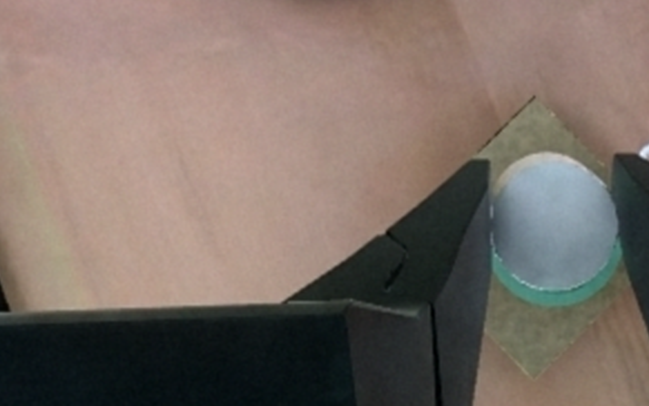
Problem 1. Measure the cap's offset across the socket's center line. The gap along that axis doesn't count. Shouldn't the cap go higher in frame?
No

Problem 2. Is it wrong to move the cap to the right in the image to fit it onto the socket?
No

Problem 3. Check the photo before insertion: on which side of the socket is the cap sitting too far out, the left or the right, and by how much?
The left, 4 mm

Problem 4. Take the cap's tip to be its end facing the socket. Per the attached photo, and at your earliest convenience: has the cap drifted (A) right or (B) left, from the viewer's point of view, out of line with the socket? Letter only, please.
B
